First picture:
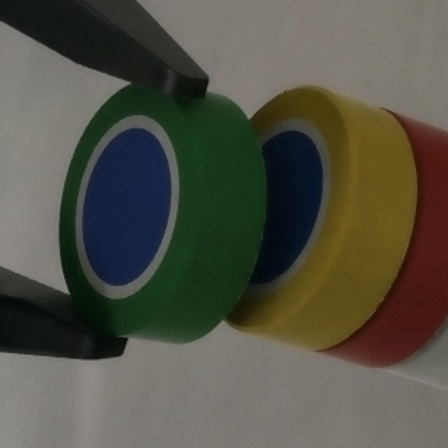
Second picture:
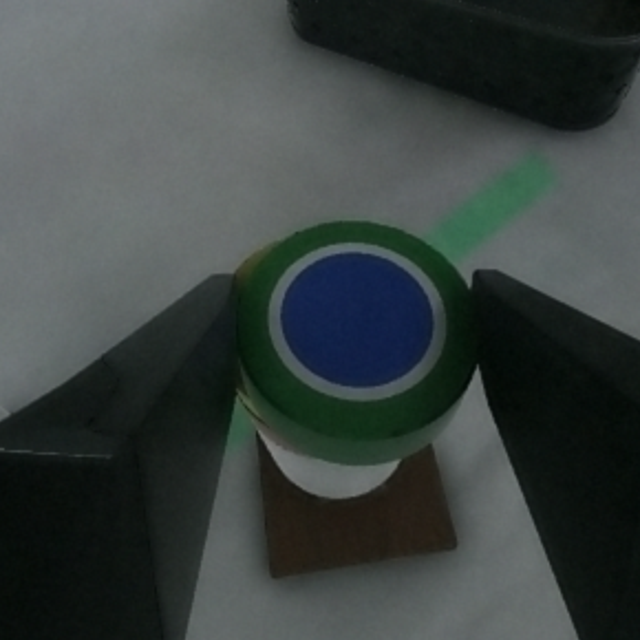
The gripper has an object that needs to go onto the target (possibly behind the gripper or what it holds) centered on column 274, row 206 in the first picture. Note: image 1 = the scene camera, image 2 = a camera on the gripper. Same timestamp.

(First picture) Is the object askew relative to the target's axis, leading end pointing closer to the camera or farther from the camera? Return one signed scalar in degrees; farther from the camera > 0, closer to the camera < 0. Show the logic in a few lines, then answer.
Leading end at (194, 218)
10 mm back along its center line: (141, 209)
If it were straight, that would be at (142, 201)
The difference has a component of 1.5 px closer to the camera
At about 3.24 px/mm, that's 1.5 / 3.24 = 0.5 mm
Its back end leans asin(0.5 / 10) = 3° that way, so its leading end points farther from the camera
Answer: 3
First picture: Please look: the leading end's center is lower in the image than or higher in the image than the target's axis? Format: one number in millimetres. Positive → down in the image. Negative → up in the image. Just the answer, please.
5.6
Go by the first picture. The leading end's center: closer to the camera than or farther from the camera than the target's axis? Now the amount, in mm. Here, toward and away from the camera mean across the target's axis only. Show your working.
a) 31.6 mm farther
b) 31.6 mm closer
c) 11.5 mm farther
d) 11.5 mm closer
The first picture: leading end at (194, 218), target at (274, 206)
The second picture: leading end at (352, 351), target at (313, 315)
Let g be the gap along the axis, d the offset away from the first picture's camera, and s the offset downward in the first picture
s ≈ 5.6 mm
In the first picture it looks 11.5 mm out along the axis: 0.84 g + 0.54 d = 11.5
In the second picture it looks -7.7 mm out along the axis: 0.44 g - 0.9 d - 0.02 s = -7.7
Solving: g = 6.3 mm, d = 11.5 mm
Answer: c
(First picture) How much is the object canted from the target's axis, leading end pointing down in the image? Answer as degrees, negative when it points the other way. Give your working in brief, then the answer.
Leading end at (194, 218)
10 mm back along its center line: (141, 209)
If it were straight, that would be at (142, 201)
The difference has a component of 7.4 px down in the image
At about 6.38 px/mm, that's 7.4 / 6.38 = 1.2 mm
Its back end leans asin(1.2 / 10) = 7° that way, so its leading end points up in the image
Answer: -7
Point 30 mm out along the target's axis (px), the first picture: (115, 154)
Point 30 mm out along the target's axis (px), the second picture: (294, 233)
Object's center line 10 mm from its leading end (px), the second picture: (355, 323)
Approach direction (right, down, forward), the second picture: [0.13, 0.58, 0.80]
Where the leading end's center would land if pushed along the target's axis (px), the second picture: (354, 364)
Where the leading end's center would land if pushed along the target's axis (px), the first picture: (226, 228)
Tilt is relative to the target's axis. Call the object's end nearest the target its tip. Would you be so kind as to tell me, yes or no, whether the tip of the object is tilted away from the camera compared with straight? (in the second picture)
No
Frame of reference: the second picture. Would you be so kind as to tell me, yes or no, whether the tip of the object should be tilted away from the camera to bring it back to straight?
Yes
